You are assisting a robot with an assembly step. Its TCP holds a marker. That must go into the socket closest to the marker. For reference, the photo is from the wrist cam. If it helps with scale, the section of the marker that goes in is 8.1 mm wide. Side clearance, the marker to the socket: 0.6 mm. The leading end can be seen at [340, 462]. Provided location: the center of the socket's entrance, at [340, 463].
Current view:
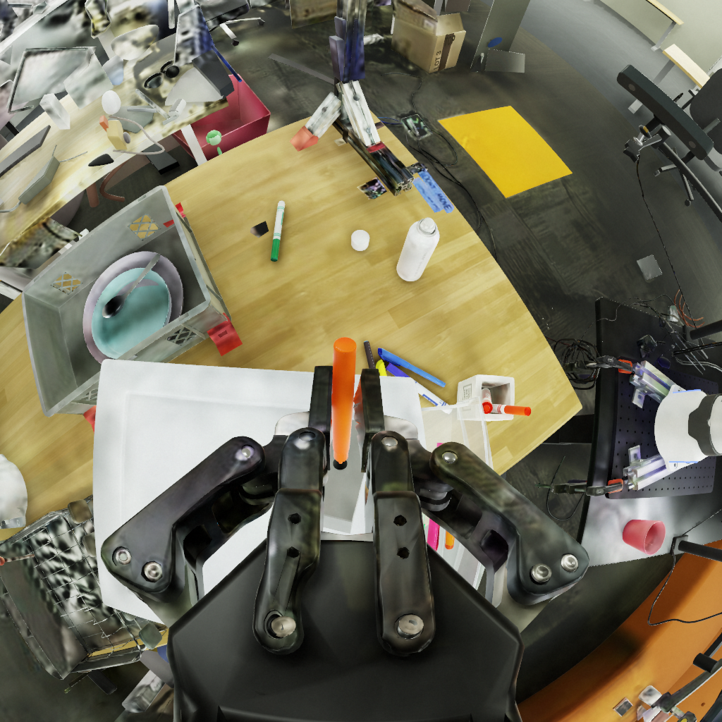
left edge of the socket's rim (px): [332, 463]
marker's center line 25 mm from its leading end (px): [341, 442]
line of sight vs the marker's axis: 25°
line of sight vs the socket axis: 29°
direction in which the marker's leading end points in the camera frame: [-0.06, 0.66, 0.75]
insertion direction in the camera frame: [-0.07, 0.71, 0.70]
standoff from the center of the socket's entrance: 18 mm
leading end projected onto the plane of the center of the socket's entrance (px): [340, 476]
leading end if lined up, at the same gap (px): [340, 449]
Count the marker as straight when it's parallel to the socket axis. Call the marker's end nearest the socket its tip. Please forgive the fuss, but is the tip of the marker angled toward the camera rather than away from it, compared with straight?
No
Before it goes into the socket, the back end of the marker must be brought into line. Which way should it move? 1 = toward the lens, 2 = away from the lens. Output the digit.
2
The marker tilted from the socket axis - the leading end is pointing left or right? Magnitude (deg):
0°
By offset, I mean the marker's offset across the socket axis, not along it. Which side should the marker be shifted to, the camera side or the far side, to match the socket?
The far side, 9 mm.
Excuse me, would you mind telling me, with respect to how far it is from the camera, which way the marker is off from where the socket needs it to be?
Too near the camera
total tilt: 4°
